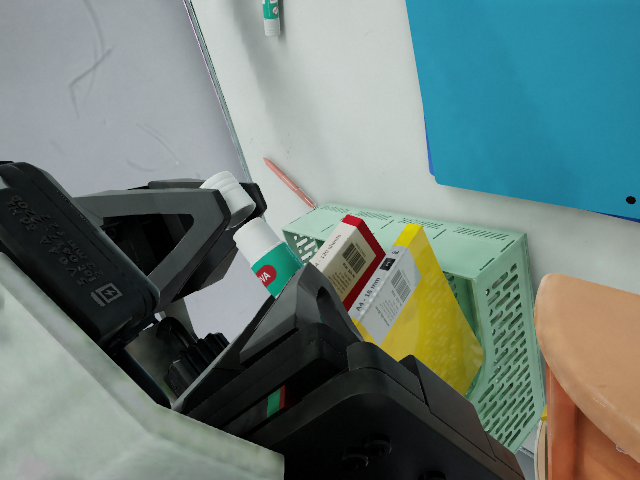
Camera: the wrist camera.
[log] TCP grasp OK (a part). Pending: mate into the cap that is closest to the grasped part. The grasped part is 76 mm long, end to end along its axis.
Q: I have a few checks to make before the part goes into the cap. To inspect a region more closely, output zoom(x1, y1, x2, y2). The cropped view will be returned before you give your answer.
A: zoom(180, 160, 320, 300)
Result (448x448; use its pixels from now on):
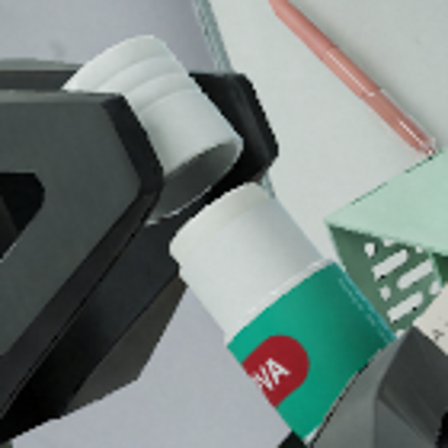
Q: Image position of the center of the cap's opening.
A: [188, 182]
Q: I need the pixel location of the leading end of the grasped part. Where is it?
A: [212, 215]
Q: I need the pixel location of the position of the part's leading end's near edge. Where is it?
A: [205, 206]
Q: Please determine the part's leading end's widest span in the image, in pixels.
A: 112
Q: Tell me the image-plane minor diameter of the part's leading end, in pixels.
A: 22
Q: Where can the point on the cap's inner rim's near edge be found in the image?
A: [177, 167]
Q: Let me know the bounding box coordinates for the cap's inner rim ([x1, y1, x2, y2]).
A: [138, 142, 237, 221]
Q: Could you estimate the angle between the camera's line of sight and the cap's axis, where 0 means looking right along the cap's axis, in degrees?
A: 73.4
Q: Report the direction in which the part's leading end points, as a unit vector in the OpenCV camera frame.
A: [-0.62, -0.78, 0.07]
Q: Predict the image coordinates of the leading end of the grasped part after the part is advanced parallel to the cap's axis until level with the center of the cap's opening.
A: [181, 175]
